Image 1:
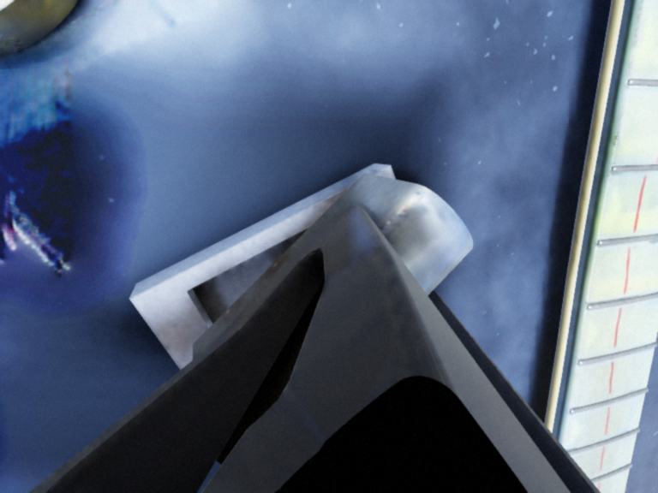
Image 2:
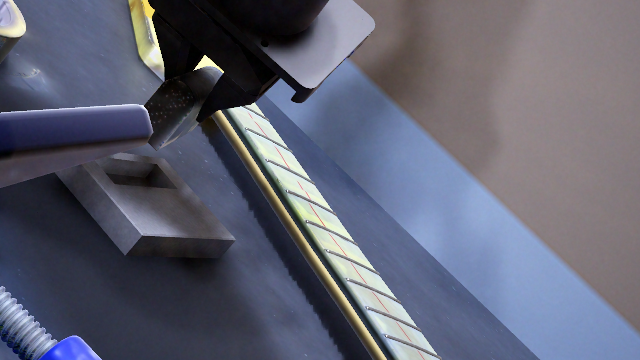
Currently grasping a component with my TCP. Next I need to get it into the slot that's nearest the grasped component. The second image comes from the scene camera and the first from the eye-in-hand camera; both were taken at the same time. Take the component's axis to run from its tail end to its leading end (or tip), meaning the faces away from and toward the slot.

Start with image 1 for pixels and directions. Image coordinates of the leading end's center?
[303, 281]

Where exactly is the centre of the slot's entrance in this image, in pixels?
[289, 271]

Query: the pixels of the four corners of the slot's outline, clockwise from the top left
[184, 292], [359, 201], [379, 252], [217, 342]

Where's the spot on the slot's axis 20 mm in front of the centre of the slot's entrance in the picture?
[304, 291]

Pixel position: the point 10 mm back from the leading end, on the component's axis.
[313, 295]

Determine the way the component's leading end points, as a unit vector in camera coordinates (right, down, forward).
[-0.31, -0.26, 0.92]

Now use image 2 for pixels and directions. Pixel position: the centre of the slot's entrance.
[136, 173]

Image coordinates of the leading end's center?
[161, 128]

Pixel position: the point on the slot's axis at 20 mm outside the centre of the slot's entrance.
[160, 145]

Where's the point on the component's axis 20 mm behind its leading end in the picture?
[185, 100]

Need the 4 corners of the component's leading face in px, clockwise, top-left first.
[127, 124], [166, 108], [193, 133], [156, 151]

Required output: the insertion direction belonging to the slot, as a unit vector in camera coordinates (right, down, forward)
[-0.64, 0.72, 0.25]

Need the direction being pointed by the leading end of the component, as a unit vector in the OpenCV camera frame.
[-0.64, 0.72, 0.27]

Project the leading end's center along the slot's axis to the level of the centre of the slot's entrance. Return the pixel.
[130, 166]

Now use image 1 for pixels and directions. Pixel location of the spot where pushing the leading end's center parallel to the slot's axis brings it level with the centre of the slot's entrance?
[283, 255]

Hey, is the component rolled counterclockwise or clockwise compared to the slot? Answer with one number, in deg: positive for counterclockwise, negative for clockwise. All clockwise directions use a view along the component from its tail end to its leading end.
18

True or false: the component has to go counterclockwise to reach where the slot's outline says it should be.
False.

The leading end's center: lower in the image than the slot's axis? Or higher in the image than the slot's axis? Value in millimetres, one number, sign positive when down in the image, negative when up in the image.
-5.7

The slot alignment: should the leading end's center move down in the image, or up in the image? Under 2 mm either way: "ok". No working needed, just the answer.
Down
